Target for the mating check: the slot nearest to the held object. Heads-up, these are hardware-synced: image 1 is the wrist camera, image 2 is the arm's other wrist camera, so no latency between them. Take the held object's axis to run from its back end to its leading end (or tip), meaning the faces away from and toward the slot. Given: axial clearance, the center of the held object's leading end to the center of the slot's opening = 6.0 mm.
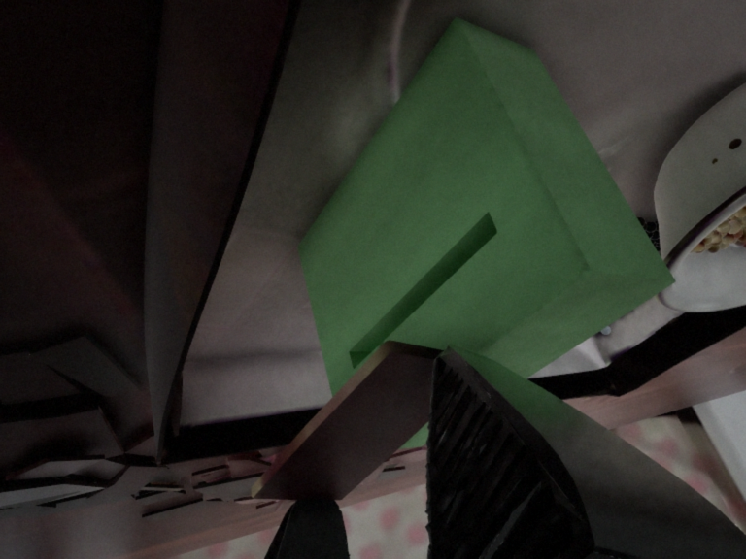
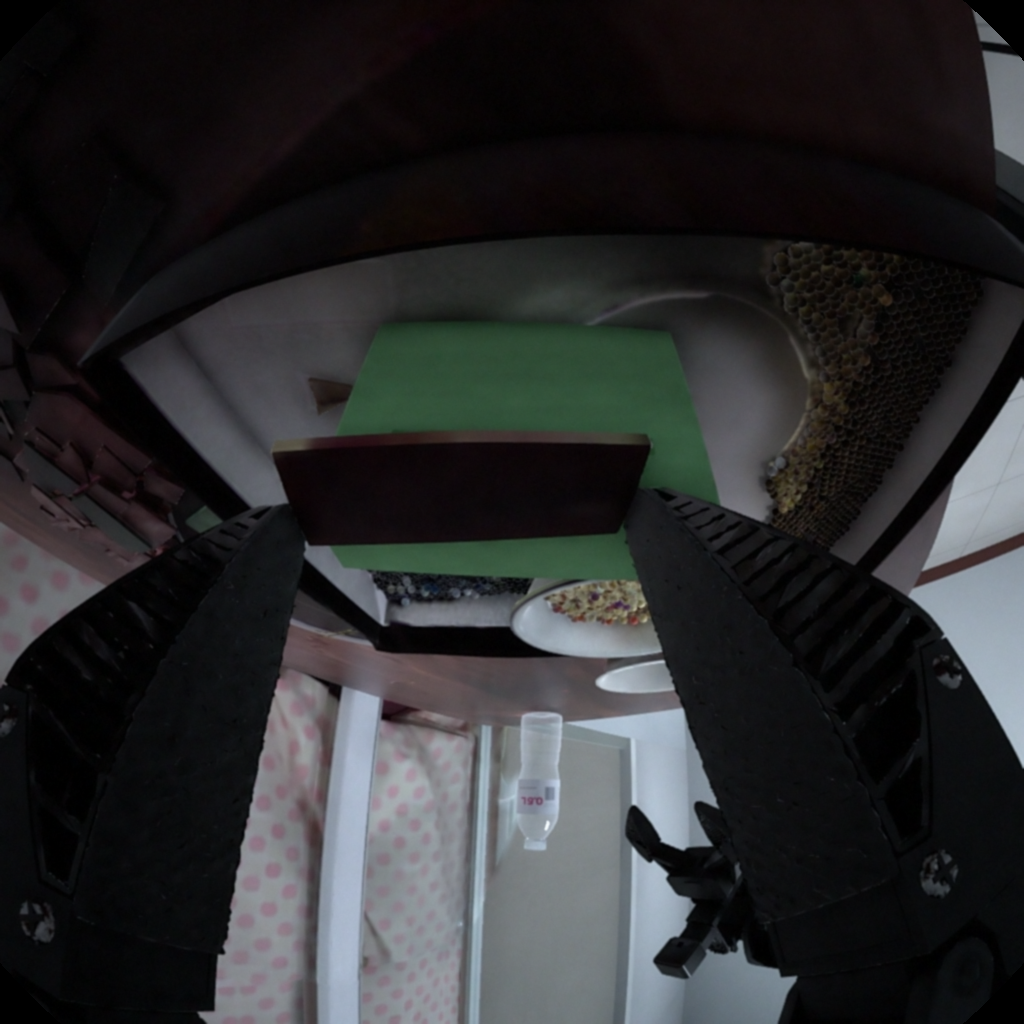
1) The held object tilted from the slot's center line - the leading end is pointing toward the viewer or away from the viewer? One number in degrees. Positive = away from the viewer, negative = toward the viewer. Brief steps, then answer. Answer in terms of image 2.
If it were straight, the held object would be seen about 31° from end-on
It's seen about 38° from end-on
Its back end leans 38 - 31 = 7° away from the viewer, so its leading end points toward the viewer
Final answer: -7

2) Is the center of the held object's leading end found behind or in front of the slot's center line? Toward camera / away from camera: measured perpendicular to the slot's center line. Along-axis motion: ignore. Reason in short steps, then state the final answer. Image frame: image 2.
Image 2: leading end at (462,538), slot at (521,440)
Image 1: leading end at (404,439), slot at (411,301)
Let g be the gap along the axis, d the offset away from image 2's camera, and s the offset to the right in image 2
s ≈ -13.2 mm
In image 2 it looks -17.9 mm out along the axis: 0.68 g + 0.73 d + 0.07 s = -17.9
In image 1 it looks 30.5 mm across the axis (down is positive): -0.76 d - 0.65 s = 30.5
Solving: g = 6.0 mm, d = -28.8 mm
Final answer: In front

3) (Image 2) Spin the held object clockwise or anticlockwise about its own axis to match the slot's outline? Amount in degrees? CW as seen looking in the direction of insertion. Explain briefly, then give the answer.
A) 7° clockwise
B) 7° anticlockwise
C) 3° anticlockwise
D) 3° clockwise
Across its leading end, its midline runs from (310,542) to (614,533)
Matched to the slot, that would run from (314,526) to (617,548)
So it's rolled about 7° anticlockwise
Final answer: A
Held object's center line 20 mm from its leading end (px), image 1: (325,432)
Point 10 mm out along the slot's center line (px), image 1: (376,299)
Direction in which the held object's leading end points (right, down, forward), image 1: [0.83, 0.21, 0.52]
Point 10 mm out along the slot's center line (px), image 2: (522,408)
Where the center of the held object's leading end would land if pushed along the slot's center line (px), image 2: (464,554)
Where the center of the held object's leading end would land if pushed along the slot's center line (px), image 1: (425,437)

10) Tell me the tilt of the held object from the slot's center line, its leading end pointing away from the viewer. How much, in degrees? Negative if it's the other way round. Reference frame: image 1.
0
